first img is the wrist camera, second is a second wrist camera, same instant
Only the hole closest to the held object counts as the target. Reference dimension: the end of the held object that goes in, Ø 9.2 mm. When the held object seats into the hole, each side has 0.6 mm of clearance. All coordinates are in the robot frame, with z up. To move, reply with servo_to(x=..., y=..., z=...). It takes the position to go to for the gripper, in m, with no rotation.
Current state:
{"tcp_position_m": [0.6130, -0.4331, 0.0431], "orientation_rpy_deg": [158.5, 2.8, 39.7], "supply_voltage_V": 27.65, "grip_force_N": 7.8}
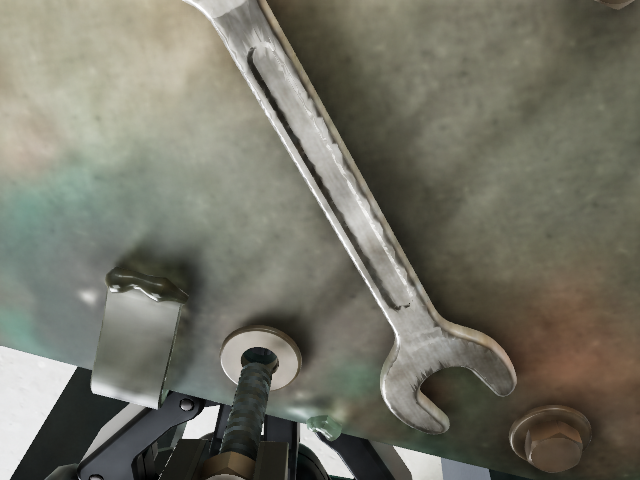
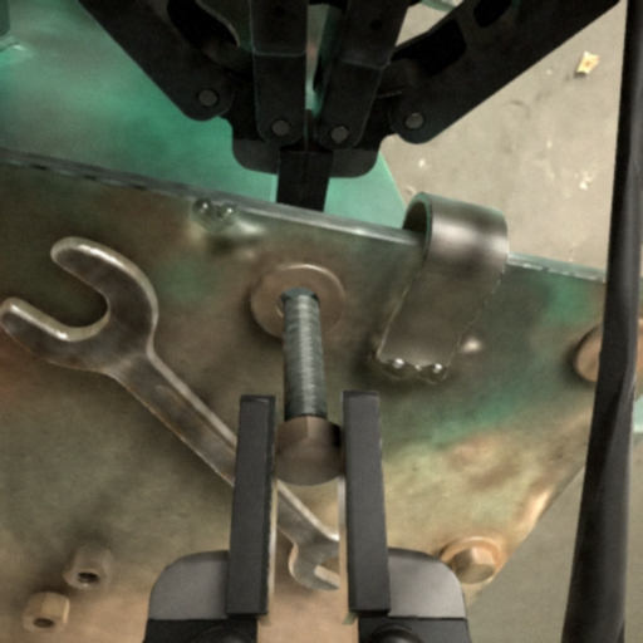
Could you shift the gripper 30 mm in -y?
servo_to(x=0.6130, y=-0.4631, z=0.0431)

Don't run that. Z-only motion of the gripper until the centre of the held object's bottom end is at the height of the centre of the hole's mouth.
servo_to(x=0.6130, y=-0.4331, z=0.0398)
